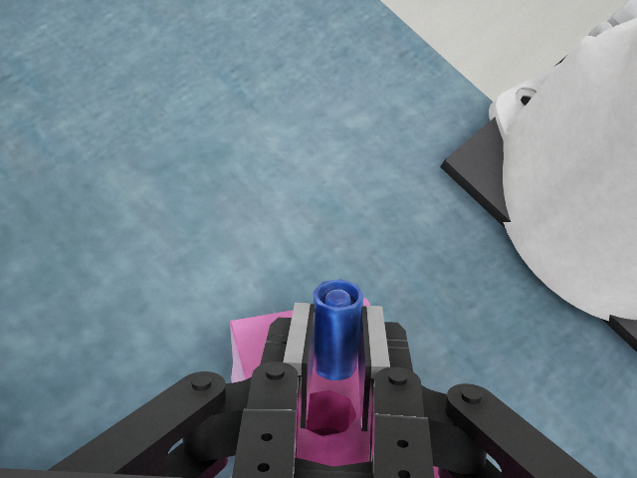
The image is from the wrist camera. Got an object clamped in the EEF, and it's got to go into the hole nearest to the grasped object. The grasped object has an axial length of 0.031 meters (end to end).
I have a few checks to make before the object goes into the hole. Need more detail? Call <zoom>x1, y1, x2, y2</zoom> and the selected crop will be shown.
<zoom>190, 248, 420, 478</zoom>
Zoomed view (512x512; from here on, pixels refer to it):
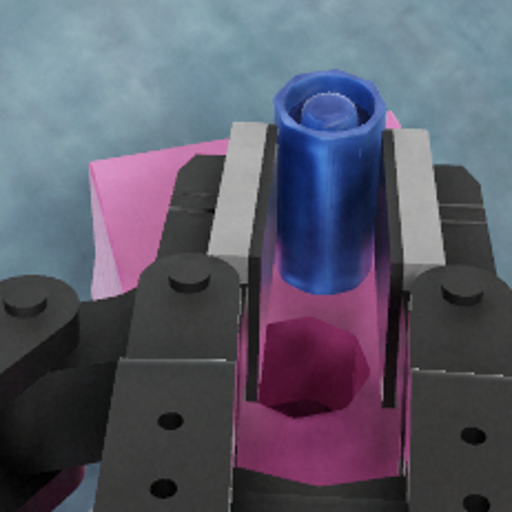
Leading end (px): (323, 260)
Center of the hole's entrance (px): (302, 365)
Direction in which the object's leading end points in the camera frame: [-0.02, 0.84, 0.54]
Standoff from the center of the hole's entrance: 11.8 mm
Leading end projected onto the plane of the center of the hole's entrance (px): (321, 316)
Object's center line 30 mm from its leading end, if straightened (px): (327, 104)

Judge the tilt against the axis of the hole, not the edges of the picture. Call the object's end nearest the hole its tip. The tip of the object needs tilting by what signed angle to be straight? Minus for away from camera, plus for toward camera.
+2°

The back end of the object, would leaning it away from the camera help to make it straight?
Yes

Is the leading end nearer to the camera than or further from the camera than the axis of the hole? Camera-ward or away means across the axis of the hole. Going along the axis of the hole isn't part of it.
Further

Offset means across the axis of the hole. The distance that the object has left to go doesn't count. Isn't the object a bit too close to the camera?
No

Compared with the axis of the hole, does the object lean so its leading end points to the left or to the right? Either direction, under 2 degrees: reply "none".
none
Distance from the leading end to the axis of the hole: 10.8 mm
